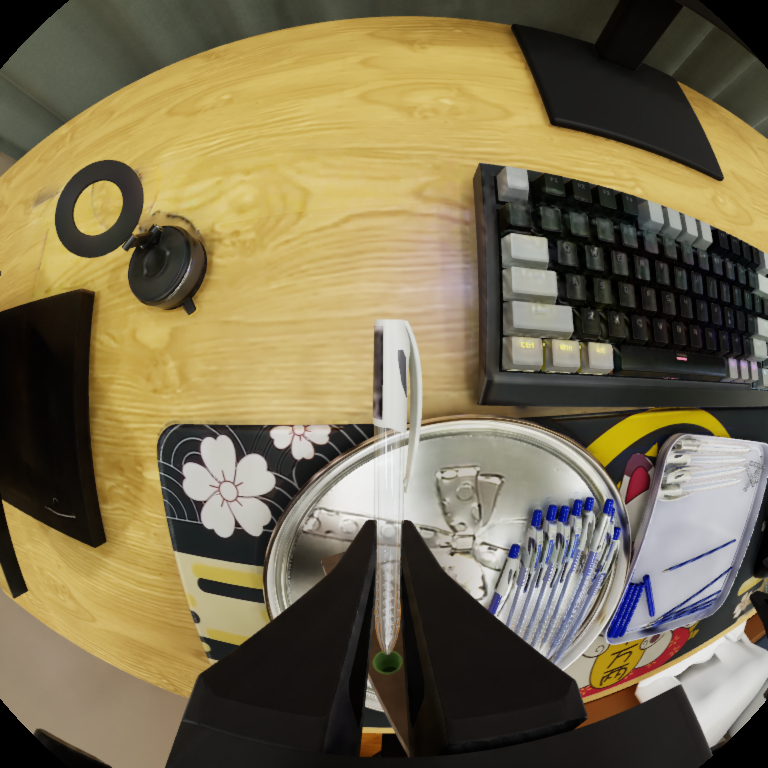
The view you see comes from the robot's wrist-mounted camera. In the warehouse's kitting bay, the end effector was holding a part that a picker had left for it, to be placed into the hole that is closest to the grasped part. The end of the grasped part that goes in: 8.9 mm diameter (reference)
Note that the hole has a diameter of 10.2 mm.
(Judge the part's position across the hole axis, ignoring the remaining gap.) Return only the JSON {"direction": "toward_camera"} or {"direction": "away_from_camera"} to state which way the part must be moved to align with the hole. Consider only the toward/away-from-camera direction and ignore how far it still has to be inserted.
{"direction": "toward_camera"}
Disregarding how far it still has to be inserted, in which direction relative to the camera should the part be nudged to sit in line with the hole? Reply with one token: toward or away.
toward
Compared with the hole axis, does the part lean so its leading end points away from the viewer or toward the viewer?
Toward
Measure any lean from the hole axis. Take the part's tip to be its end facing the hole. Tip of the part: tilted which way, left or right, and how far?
6° to the left
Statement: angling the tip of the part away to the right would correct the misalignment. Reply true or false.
true
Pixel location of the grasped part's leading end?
x=387, y=651
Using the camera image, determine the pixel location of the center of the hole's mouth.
x=387, y=661
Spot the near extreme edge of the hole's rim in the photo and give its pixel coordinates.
x=389, y=672
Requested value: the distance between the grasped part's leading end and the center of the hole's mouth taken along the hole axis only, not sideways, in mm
0.5 mm
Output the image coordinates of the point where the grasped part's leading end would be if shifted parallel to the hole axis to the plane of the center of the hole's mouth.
x=387, y=652
